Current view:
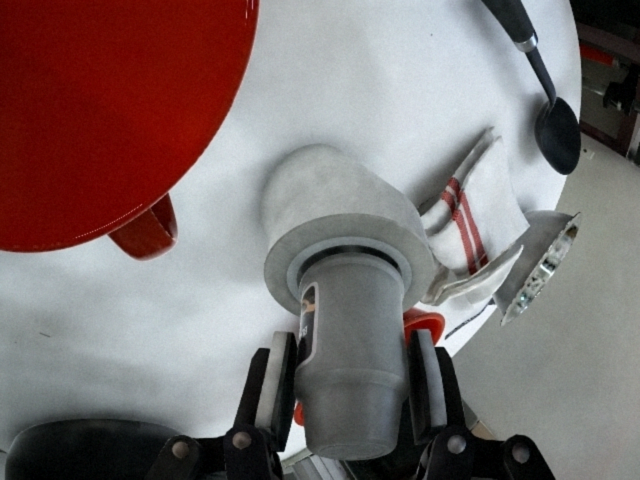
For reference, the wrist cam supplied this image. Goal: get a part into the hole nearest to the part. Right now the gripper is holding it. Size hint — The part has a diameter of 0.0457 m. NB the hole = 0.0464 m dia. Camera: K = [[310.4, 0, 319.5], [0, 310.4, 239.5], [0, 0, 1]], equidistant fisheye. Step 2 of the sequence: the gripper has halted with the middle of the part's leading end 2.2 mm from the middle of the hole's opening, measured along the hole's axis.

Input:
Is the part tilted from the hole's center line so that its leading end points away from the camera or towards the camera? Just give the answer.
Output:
away
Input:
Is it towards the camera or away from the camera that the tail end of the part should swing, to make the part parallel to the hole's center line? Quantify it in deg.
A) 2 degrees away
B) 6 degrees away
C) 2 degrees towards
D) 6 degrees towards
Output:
B
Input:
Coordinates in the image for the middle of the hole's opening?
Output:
(349, 283)
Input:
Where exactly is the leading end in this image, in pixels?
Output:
(351, 290)
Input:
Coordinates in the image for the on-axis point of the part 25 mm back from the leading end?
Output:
(352, 336)
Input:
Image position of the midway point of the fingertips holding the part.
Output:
(352, 340)
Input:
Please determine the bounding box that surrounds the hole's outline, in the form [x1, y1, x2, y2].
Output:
[296, 244, 401, 312]
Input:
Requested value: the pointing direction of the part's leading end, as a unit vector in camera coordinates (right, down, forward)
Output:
[0.05, -0.59, 0.80]
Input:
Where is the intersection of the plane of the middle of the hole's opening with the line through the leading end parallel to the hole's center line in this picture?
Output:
(351, 286)
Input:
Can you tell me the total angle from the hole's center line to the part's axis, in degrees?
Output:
6
